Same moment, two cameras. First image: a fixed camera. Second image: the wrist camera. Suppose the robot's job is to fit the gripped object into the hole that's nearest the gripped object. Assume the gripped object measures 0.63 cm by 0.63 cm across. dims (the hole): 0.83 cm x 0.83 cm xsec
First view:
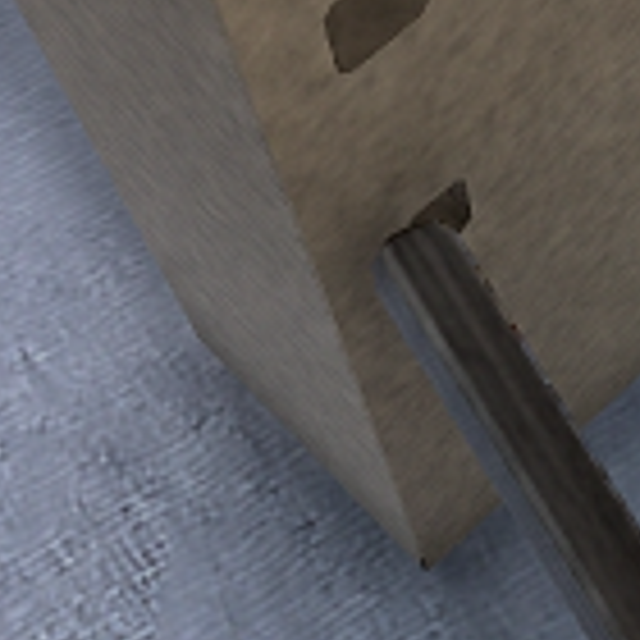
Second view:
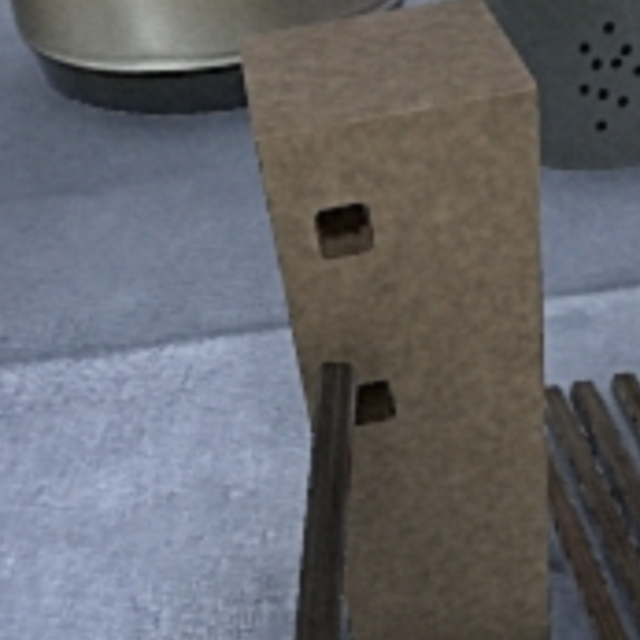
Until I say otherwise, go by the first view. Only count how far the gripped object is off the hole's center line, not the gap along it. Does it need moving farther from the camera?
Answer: Yes.
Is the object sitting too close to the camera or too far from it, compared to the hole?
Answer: Too close
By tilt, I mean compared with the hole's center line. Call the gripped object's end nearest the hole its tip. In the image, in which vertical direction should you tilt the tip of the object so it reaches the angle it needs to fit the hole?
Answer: Down
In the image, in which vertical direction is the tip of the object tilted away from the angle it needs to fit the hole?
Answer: Up
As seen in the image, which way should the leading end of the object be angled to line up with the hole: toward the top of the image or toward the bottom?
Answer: bottom
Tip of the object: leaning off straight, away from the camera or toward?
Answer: Toward
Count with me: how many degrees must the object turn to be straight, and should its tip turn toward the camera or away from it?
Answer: 9 degrees, away from the camera.
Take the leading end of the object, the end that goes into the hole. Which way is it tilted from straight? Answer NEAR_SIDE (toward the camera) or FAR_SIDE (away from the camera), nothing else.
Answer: NEAR_SIDE
